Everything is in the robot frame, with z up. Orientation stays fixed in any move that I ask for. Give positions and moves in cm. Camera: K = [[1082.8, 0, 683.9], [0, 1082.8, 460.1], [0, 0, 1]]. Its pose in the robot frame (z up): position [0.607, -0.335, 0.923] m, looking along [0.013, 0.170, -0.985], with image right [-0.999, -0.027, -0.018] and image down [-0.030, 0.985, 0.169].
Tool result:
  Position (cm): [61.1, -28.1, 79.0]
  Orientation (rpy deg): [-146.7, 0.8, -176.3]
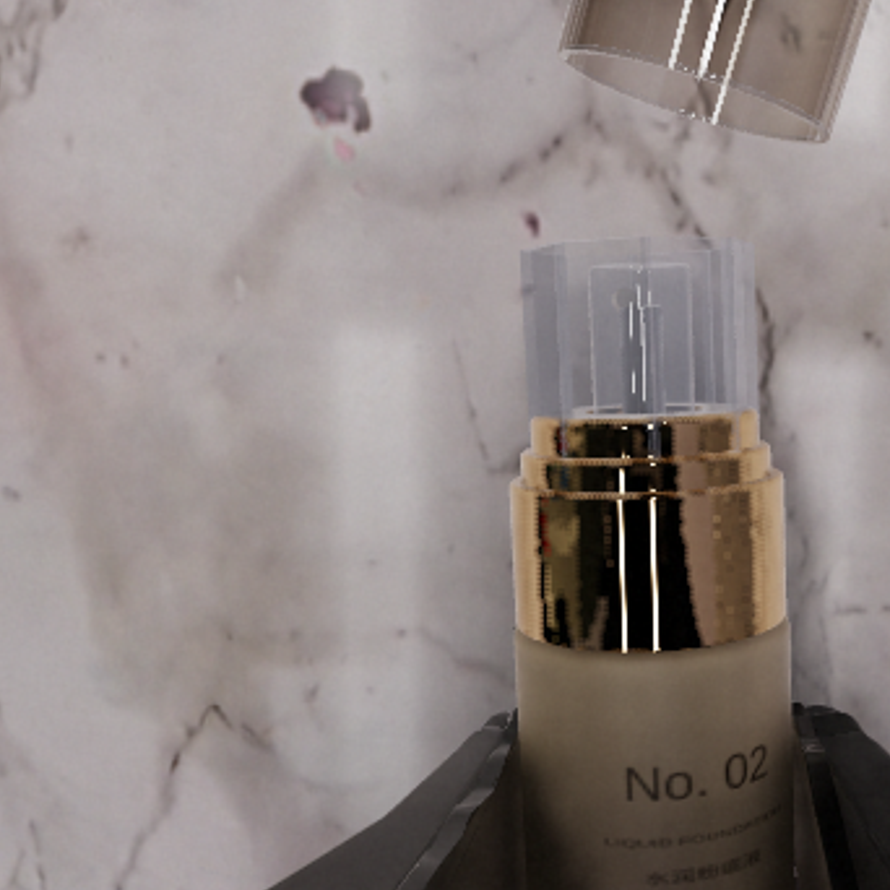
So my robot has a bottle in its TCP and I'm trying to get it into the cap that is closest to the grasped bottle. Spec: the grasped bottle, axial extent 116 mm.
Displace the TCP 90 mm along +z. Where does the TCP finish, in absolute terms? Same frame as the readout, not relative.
[61.1, -28.1, 88.0]
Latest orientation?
[-146.7, 0.8, -176.3]
